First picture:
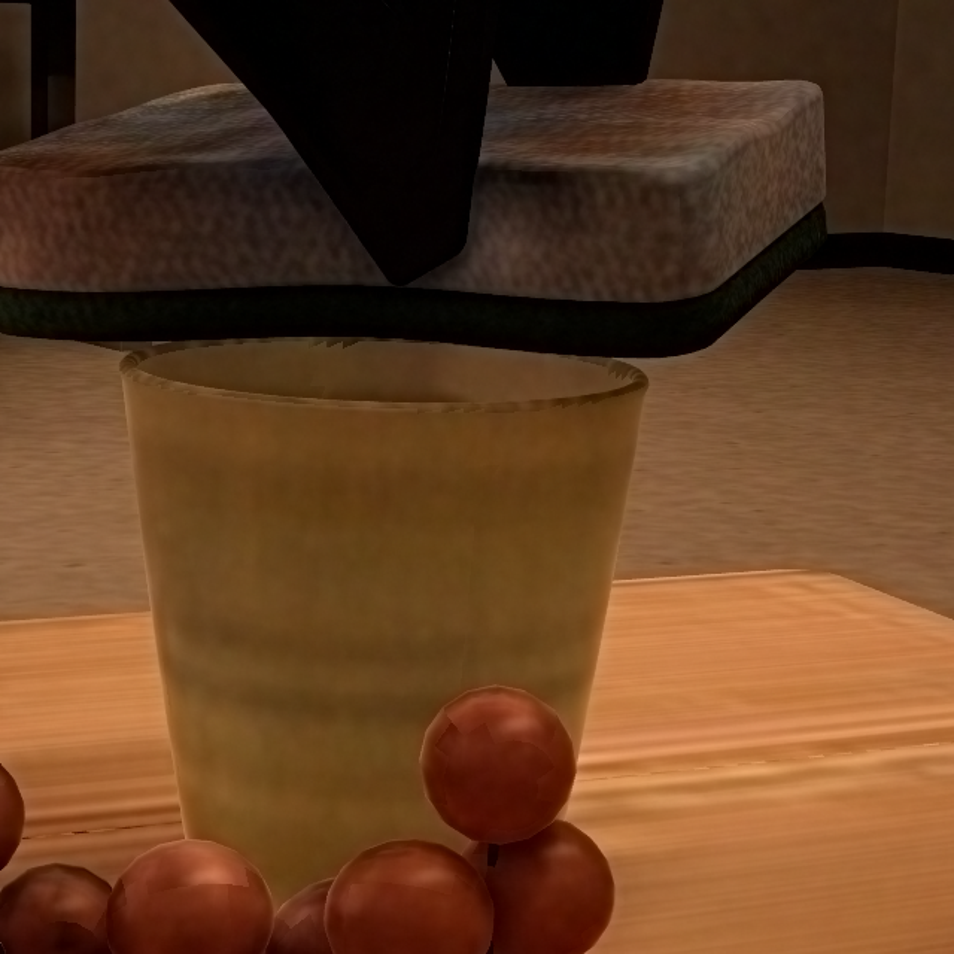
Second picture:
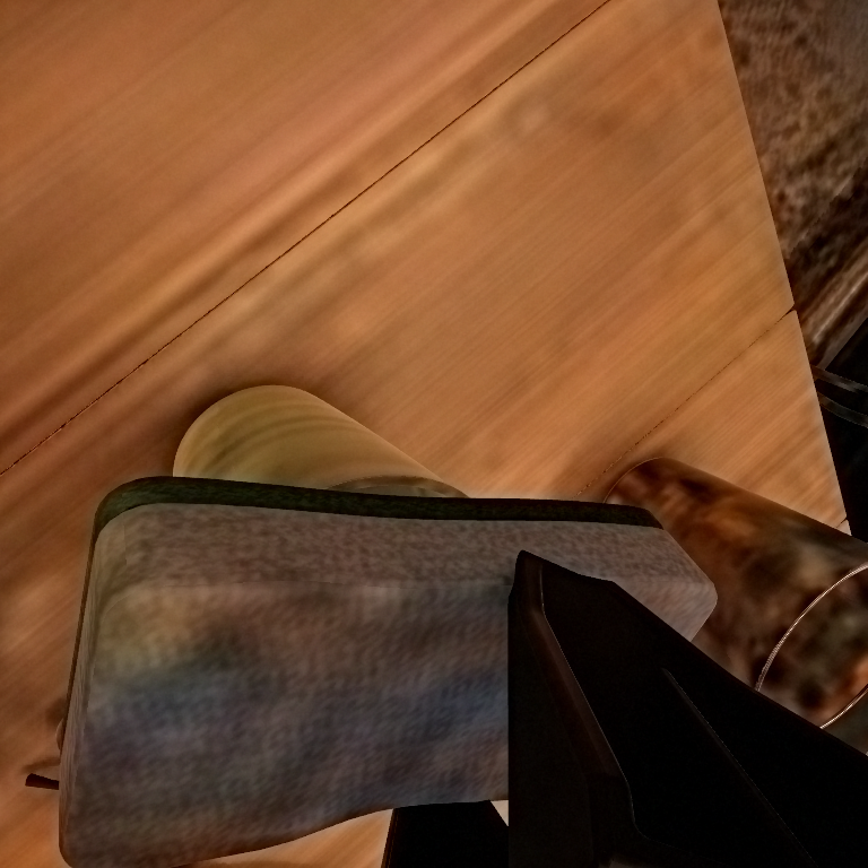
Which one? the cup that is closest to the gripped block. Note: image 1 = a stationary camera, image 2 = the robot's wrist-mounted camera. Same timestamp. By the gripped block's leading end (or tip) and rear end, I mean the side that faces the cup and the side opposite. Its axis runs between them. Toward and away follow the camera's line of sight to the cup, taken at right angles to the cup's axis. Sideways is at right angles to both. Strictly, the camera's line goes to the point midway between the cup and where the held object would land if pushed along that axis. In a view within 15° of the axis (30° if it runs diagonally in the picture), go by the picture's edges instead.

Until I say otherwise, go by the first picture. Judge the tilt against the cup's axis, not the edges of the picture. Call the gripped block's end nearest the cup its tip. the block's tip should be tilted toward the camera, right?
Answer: yes

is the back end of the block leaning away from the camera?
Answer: no

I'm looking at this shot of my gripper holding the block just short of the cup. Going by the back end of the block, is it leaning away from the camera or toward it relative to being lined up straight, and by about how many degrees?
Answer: Toward the camera, 8°

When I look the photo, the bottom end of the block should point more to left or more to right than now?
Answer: left

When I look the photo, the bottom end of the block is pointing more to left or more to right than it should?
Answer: right

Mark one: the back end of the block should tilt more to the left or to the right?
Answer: right

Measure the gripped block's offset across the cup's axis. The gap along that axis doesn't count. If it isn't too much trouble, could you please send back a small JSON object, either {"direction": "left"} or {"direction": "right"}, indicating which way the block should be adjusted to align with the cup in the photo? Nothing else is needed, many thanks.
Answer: {"direction": "left"}

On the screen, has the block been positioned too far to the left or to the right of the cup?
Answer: It has been positioned too far to the right.

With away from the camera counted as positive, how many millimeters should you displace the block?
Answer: -9.7 mm

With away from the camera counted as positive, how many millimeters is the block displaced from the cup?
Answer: 9.7 mm

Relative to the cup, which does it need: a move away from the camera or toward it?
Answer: toward
